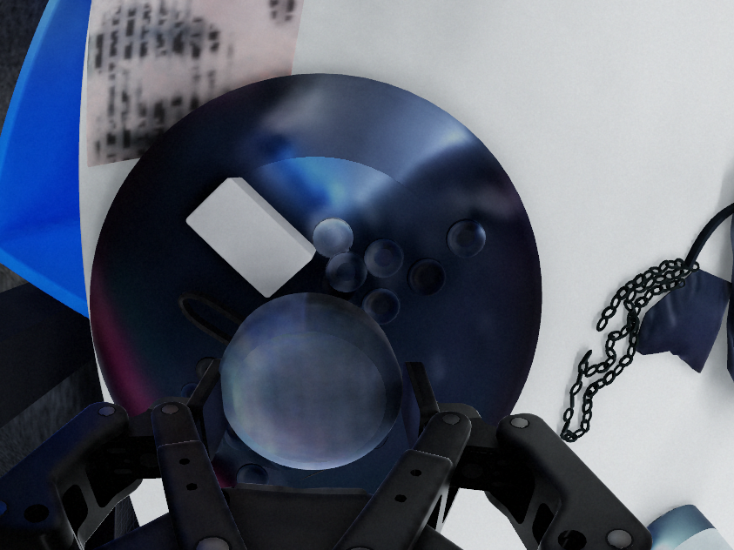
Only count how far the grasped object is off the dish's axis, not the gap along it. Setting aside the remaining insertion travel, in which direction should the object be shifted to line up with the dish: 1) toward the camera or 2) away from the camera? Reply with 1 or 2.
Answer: 2
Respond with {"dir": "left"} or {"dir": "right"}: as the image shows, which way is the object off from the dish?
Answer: {"dir": "right"}
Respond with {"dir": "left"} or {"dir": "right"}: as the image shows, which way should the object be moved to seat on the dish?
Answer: {"dir": "left"}
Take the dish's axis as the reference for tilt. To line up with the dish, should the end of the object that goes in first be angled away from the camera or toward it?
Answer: toward
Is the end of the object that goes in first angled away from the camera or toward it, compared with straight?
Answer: away
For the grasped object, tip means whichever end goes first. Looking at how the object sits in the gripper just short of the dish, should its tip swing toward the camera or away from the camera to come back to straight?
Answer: Its tip should swing 1.9° toward the camera.
